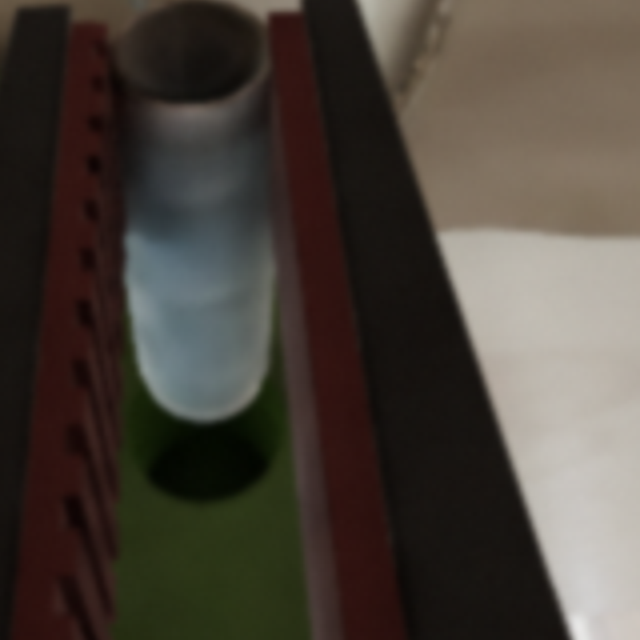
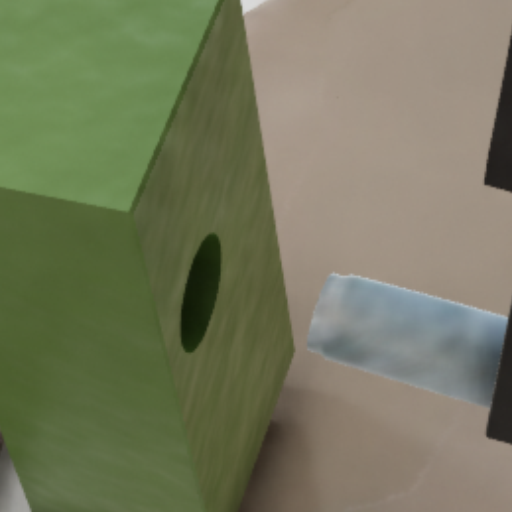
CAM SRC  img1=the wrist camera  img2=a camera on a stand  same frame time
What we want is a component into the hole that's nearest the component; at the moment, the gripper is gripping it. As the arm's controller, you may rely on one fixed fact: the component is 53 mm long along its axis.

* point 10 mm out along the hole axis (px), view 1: (204, 394)
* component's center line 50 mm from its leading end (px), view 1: (193, 76)
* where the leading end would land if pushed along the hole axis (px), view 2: (200, 287)
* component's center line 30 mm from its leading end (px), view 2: (484, 358)
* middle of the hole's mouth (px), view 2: (201, 293)
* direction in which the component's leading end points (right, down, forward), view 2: [-0.94, -0.27, 0.21]
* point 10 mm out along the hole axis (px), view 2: (254, 304)
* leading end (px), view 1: (205, 370)
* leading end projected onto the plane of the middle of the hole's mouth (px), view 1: (208, 434)
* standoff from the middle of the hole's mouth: 22 mm
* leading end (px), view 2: (317, 311)
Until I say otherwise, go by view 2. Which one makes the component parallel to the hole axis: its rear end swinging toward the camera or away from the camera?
toward
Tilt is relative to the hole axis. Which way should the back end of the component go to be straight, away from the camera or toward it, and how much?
Toward the camera, 4.3 degrees.
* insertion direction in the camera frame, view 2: [-0.94, -0.19, 0.28]
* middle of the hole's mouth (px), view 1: (205, 422)
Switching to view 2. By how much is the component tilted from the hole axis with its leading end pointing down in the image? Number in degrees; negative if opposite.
-4.4
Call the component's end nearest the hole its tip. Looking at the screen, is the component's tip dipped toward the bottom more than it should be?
No
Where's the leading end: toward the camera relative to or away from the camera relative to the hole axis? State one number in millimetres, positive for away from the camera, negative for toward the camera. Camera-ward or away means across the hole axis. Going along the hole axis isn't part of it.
-1
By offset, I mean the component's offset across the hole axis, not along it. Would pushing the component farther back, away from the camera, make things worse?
No
